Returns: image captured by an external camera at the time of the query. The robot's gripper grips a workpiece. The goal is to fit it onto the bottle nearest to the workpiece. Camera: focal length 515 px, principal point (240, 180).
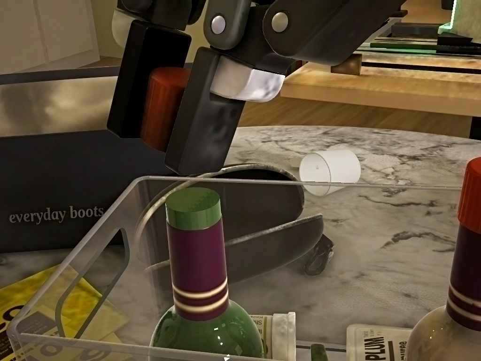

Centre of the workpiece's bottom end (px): (175, 140)
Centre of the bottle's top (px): (192, 198)
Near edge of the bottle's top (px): (194, 211)
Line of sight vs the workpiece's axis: 67 degrees
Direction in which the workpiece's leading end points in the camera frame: [-0.22, 0.88, 0.43]
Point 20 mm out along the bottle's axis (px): (188, 149)
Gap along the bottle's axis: 27.8 mm
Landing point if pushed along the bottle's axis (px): (183, 214)
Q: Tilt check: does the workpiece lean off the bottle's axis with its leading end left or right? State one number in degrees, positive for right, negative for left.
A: -15
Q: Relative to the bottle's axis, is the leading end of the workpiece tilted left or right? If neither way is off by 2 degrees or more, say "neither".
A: Left
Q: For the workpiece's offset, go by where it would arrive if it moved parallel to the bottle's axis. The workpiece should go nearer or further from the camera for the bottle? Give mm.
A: Further, 11.3 mm.
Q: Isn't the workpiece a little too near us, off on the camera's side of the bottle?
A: Yes
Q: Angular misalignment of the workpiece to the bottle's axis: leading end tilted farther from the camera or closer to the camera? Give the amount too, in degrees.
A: Farther, 3 degrees
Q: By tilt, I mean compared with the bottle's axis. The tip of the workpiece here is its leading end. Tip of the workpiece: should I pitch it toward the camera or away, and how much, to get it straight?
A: Toward, 3°
